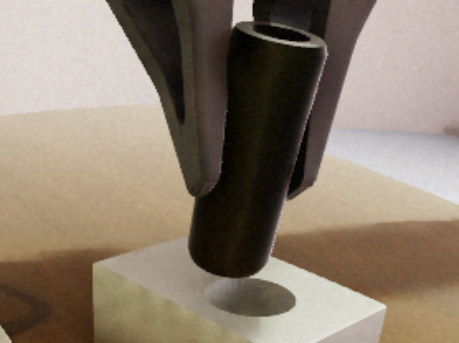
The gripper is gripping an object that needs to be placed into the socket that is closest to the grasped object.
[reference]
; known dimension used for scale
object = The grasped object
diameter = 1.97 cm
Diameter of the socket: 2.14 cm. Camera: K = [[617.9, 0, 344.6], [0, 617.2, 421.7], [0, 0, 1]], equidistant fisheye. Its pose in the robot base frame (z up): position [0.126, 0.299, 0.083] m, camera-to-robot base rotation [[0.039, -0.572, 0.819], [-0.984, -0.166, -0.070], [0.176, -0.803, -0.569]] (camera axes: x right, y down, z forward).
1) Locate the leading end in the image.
(227,255)
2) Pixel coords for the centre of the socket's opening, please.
(250,295)
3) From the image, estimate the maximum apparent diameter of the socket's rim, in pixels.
92
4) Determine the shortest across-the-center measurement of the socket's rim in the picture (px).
38
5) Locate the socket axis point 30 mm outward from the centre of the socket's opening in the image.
(266,169)
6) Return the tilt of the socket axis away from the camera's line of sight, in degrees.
65
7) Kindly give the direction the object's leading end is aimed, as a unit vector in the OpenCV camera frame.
[-0.28, 0.65, 0.70]
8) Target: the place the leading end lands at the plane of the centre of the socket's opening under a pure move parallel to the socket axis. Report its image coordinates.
(225,280)
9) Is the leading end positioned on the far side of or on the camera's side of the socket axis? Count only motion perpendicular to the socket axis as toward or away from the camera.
far side
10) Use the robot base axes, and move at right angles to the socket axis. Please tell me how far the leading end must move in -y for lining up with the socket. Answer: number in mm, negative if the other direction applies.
+7.4
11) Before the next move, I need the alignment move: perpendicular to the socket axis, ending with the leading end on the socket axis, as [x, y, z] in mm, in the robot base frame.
[-6.3, -7.4, 0.0]
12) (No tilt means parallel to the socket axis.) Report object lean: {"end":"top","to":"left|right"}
{"end":"top","to":"right"}
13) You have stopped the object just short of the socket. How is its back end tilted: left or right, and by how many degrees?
Right, 5°
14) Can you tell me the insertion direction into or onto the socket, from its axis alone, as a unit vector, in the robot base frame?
[0.00, 0.00, -1.00]
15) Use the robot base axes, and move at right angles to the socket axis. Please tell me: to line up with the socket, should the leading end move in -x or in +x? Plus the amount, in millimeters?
6.3 mm -x
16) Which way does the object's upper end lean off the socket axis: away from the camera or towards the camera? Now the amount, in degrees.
12° towards
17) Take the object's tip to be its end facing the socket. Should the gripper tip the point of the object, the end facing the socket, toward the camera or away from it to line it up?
Toward the camera
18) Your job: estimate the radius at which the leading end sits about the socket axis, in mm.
9.7
